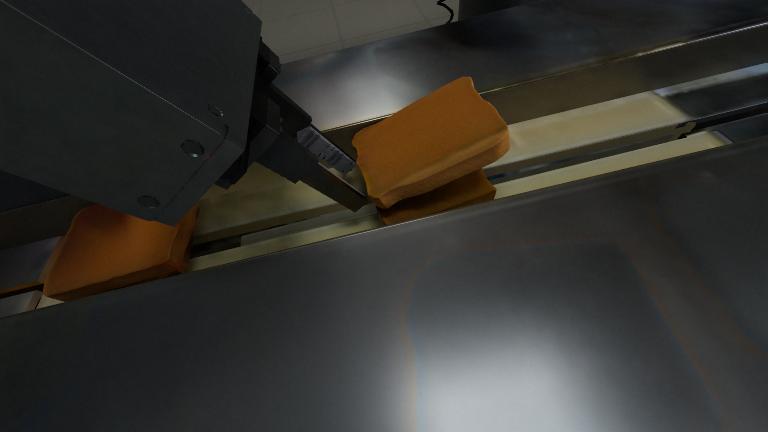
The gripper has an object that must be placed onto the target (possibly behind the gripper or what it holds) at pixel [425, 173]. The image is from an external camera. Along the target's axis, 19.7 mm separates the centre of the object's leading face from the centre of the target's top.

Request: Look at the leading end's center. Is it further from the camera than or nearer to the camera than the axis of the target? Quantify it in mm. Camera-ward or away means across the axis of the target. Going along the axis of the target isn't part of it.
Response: Further, 4 mm

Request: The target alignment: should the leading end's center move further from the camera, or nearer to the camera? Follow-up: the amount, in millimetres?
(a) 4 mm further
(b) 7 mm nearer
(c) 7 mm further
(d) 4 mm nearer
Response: d

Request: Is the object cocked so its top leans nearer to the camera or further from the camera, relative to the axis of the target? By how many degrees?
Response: Further, 1°

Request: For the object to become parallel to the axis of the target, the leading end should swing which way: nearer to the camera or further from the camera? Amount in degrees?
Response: Further, 1°

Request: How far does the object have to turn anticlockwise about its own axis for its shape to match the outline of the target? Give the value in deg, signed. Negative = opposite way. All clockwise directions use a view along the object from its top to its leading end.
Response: 5

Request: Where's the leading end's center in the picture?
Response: (424, 149)

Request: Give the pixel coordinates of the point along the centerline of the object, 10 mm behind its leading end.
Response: (419, 138)

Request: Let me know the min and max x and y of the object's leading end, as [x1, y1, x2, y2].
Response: [360, 94, 509, 209]

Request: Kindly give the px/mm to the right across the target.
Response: 1.4

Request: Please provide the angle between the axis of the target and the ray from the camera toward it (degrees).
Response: 42°

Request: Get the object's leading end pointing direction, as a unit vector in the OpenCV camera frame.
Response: [0.43, 0.54, 0.73]

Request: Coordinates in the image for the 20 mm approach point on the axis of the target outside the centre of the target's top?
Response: (425, 153)

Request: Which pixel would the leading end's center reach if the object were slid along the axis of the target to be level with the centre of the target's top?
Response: (425, 169)

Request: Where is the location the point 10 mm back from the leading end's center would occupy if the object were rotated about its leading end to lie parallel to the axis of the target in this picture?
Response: (424, 138)
